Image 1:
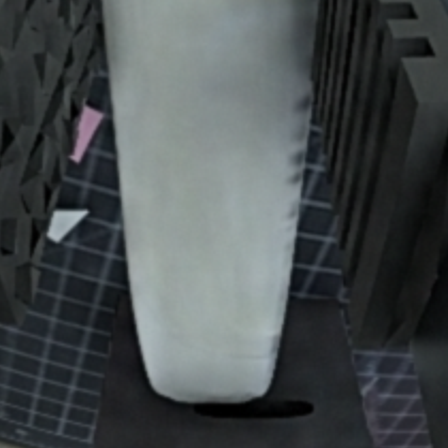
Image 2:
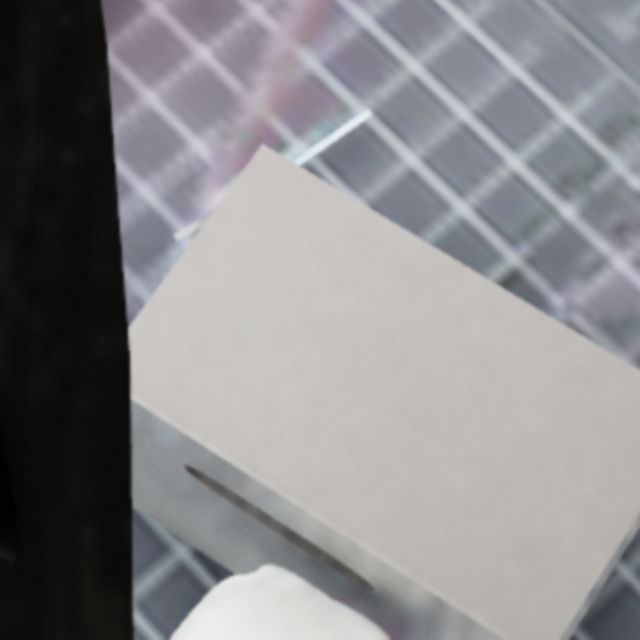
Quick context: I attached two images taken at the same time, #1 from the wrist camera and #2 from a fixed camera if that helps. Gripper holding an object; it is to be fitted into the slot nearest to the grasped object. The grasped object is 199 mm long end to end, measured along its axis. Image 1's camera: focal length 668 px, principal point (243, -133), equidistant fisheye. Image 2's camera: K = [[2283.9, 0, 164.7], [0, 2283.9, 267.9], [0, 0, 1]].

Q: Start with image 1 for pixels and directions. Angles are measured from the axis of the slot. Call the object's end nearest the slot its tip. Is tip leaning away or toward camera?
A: away
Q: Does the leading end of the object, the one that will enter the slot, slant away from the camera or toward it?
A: away
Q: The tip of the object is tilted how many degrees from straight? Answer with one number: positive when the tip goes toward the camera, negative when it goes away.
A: -15°
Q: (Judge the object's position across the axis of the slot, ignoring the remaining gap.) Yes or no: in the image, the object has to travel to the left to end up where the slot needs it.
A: No
